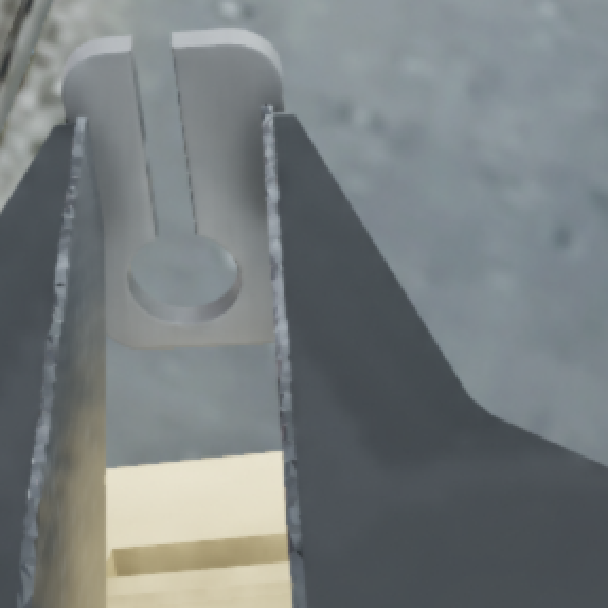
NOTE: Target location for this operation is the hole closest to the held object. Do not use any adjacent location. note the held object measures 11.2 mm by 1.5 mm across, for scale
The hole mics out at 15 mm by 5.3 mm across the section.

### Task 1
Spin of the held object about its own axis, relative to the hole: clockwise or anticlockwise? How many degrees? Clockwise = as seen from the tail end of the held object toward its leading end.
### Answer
0°
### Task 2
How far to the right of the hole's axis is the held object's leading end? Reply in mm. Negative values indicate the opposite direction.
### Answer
0
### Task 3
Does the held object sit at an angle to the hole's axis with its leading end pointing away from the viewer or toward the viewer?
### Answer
Away
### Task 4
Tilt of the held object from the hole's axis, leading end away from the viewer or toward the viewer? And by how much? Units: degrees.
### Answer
Away, 28°
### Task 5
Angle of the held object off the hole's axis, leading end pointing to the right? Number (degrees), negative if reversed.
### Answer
-1
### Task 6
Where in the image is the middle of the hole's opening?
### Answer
(244, 550)
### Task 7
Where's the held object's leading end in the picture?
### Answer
(204, 340)
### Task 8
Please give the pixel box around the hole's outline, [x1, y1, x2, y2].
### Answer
[100, 523, 387, 578]
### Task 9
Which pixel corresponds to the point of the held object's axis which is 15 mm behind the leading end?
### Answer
(174, 107)
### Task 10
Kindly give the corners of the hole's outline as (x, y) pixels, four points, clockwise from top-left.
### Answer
(112, 548), (385, 523), (387, 553), (100, 578)
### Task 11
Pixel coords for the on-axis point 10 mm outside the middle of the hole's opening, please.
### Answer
(214, 364)
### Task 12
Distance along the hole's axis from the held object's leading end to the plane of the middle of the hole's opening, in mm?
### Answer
11 mm
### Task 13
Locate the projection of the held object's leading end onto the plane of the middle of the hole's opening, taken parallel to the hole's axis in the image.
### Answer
(238, 549)
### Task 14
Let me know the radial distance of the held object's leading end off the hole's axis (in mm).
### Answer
0 mm
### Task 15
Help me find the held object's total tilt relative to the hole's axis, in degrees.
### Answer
28°
